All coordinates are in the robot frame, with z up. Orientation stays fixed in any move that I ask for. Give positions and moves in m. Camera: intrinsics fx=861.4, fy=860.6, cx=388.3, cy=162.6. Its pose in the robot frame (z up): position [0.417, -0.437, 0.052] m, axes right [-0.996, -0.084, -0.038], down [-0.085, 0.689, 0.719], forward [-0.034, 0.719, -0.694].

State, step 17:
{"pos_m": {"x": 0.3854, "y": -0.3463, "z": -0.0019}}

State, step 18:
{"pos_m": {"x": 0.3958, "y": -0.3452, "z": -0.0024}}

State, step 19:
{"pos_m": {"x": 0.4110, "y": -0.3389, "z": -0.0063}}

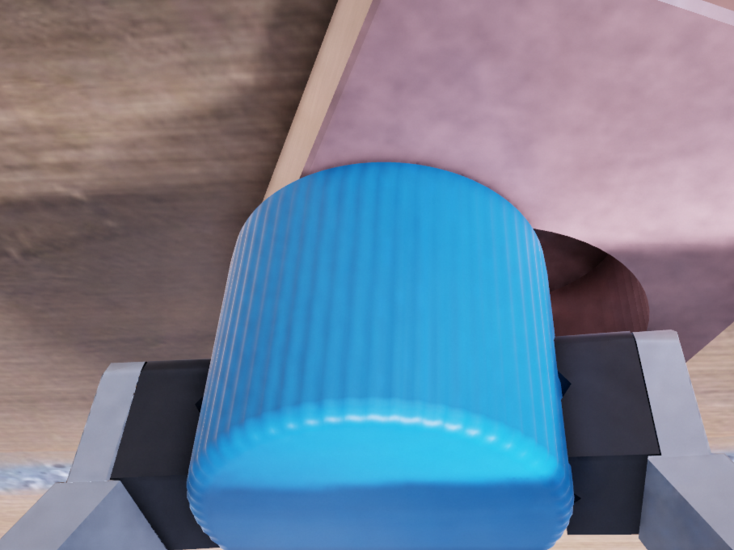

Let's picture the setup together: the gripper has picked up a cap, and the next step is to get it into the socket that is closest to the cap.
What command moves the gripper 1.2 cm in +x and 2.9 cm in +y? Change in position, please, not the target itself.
{"x": 0.0120, "y": 0.0290, "z": 0.0000}
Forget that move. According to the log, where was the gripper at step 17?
{"x": 0.3854, "y": -0.3463, "z": -0.0019}
